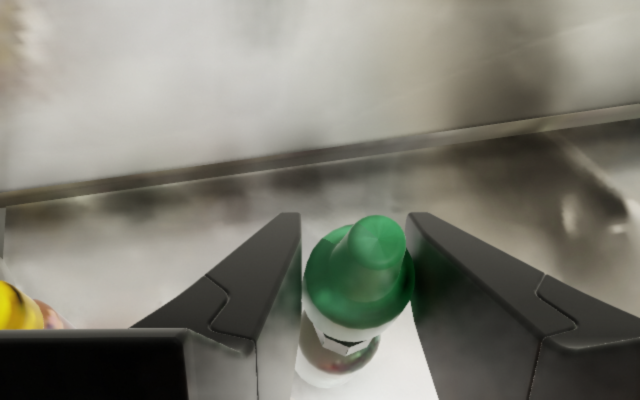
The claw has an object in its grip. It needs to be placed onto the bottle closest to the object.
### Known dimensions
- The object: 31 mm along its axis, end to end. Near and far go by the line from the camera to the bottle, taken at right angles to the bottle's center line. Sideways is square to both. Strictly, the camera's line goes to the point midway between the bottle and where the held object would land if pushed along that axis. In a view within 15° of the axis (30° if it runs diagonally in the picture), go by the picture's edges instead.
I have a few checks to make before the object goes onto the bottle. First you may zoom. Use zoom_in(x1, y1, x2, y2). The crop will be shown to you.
zoom_in(200, 150, 450, 400)
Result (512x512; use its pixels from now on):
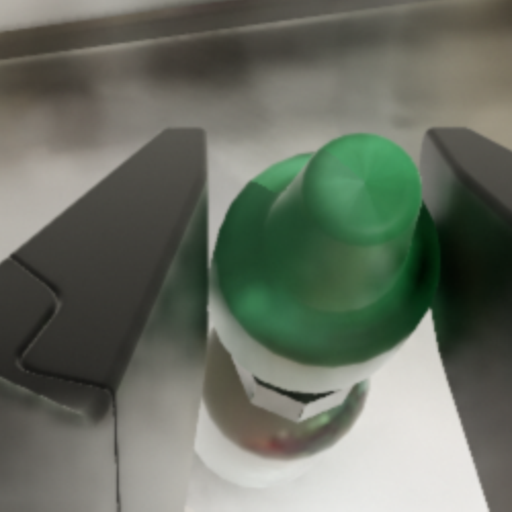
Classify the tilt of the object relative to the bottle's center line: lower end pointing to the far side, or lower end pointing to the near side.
far side
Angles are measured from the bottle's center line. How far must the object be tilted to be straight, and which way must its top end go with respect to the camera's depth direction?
2 degrees, top end away from the camera
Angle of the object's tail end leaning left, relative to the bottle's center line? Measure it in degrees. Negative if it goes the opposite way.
1
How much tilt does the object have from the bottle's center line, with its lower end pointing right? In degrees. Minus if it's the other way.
1
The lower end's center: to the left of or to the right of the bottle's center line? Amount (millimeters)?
left, 0.8 mm
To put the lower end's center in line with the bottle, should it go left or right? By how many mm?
right, 0.8 mm
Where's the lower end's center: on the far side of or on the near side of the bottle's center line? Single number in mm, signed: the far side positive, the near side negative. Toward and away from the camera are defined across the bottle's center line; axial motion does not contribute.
-2.7
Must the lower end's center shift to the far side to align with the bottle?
yes
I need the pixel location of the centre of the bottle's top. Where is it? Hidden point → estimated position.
(303, 334)
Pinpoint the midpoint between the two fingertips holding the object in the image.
(302, 181)
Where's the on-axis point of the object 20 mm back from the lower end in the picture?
(330, 224)
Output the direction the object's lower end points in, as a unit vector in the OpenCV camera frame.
[-0.03, 0.42, 0.91]
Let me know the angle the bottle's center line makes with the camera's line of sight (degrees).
16°
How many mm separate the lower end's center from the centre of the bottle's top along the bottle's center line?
25.0 mm
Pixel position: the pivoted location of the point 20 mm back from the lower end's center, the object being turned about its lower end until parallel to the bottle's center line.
(336, 219)
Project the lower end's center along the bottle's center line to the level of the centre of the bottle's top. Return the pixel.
(288, 353)
